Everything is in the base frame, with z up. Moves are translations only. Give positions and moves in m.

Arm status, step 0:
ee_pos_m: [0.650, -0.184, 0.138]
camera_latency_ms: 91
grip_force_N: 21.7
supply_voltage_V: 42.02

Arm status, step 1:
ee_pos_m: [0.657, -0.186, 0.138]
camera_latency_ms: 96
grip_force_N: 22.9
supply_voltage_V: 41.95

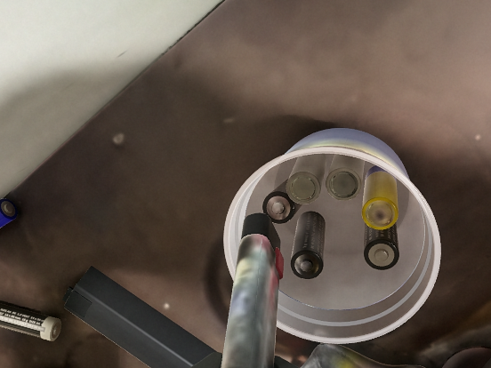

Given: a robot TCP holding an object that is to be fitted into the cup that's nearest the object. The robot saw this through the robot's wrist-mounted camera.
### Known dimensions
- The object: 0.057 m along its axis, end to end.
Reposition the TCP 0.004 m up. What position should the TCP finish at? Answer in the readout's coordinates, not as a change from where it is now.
[0.657, -0.186, 0.142]
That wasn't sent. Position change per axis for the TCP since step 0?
[0.007, -0.002, 0.000]
